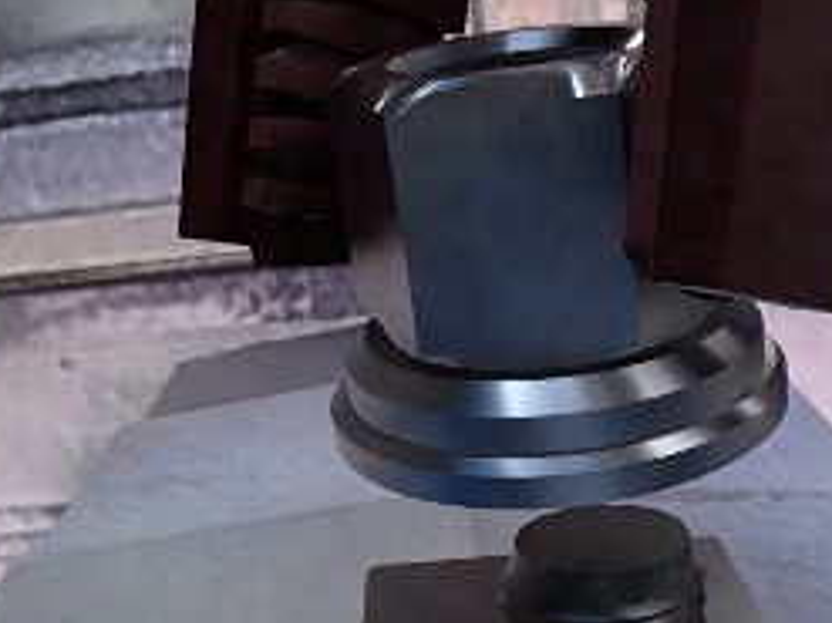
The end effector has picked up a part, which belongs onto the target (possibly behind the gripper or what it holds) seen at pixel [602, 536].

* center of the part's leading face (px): (560, 403)
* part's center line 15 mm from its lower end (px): (537, 195)
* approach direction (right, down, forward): [0.11, 0.96, 0.28]
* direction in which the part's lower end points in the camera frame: [0.16, 0.92, 0.36]
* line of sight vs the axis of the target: 67°
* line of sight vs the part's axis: 67°
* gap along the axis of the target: 9.2 mm
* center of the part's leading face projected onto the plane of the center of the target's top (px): (567, 524)
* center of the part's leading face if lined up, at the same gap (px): (596, 412)
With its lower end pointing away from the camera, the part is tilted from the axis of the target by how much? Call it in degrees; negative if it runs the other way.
6
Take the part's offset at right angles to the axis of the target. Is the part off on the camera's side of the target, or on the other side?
the other side
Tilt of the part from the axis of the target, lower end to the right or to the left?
right
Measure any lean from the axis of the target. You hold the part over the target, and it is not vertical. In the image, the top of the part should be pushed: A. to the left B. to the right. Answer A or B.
B
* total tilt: 6°
